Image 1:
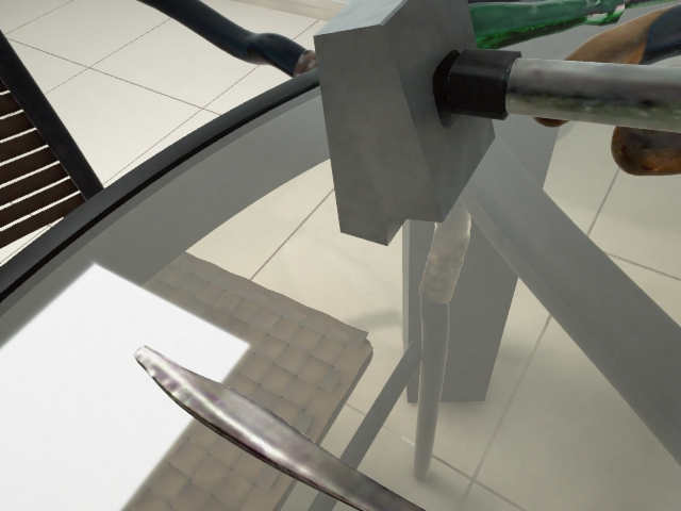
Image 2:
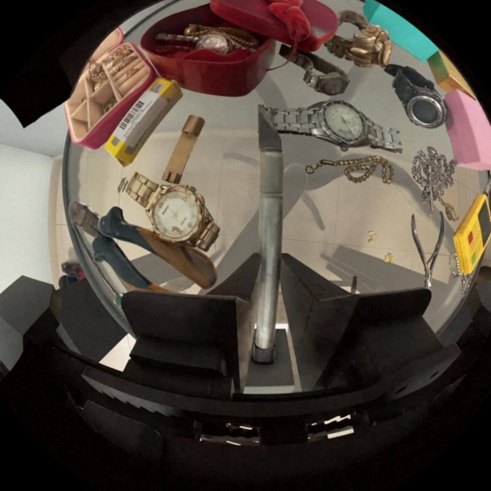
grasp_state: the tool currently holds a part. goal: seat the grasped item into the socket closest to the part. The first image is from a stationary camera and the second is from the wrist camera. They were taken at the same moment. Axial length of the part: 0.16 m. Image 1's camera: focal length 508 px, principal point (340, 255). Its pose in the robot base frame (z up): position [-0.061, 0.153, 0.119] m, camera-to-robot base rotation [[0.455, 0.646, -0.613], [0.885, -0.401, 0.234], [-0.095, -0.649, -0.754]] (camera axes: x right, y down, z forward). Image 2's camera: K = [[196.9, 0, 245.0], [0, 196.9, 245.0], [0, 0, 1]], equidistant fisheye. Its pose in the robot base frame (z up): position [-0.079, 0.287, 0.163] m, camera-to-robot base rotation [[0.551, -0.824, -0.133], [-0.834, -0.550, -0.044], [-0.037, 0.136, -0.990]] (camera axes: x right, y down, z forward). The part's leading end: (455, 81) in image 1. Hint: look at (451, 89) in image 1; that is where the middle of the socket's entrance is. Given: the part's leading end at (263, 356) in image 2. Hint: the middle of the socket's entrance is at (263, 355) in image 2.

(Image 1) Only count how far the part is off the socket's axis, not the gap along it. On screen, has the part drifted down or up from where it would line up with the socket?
Up

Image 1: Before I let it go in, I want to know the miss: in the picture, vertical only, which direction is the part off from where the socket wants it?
Up

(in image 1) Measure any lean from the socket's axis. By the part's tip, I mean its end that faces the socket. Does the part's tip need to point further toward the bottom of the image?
Yes

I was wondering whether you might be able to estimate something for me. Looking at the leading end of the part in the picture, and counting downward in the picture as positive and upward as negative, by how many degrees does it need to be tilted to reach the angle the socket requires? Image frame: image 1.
+8.7°

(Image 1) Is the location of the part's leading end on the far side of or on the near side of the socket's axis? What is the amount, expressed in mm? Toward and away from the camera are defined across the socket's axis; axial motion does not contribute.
near side, 0.9 mm

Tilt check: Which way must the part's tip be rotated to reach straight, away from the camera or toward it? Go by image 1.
The tip must be rotated 6.5° away from the camera.

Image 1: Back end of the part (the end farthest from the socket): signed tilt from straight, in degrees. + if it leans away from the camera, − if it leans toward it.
6.5°
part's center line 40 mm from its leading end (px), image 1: (633, 96)
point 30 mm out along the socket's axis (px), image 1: (575, 80)
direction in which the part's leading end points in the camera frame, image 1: [-0.85, -0.24, 0.47]
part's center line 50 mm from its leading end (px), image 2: (267, 298)
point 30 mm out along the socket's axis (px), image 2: (267, 330)
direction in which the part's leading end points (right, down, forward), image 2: [0.00, 0.97, 0.25]
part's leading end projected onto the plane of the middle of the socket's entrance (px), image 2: (263, 357)
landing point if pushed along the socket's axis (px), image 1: (449, 82)
